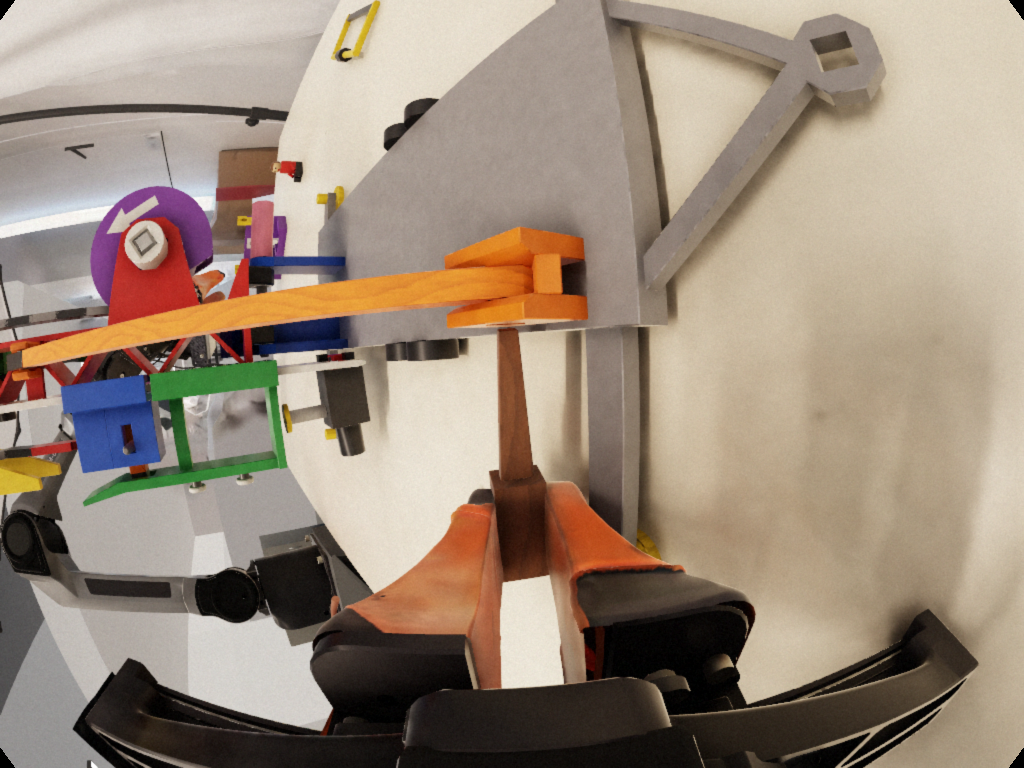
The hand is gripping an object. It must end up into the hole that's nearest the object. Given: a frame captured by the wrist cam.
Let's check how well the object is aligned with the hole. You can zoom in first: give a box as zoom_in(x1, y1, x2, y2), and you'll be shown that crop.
zoom_in(400, 280, 570, 450)
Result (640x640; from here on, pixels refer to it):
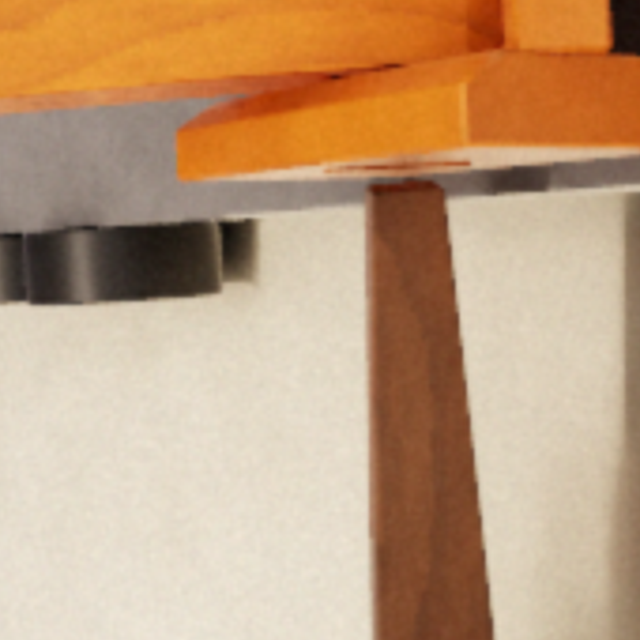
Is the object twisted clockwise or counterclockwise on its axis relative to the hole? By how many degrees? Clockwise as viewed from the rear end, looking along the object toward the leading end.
10 degrees clockwise
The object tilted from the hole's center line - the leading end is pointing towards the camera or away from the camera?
Towards
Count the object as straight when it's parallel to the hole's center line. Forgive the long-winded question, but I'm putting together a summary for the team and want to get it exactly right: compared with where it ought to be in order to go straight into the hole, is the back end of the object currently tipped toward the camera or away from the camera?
Away
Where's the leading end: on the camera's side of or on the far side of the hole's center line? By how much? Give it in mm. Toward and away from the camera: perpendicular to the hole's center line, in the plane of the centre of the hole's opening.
Unclear from this view: probably between 23 mm to the camera's side and 0 mm. A closer look or another angle would help.
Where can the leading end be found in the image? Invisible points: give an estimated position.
(403, 185)
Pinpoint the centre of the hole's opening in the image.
(397, 164)
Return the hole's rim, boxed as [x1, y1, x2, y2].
[329, 158, 463, 171]
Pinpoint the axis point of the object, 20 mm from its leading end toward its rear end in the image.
(422, 477)
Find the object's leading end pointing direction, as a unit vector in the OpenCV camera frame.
[-0.06, -0.97, -0.25]
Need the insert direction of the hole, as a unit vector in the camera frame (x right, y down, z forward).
[-0.07, -0.99, -0.09]
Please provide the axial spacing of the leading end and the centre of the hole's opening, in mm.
2
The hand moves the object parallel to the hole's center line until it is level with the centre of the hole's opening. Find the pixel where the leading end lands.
(402, 162)
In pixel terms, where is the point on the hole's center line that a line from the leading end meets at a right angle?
(398, 187)
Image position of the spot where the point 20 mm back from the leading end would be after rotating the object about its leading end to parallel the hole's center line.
(424, 487)
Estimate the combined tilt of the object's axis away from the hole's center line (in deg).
9
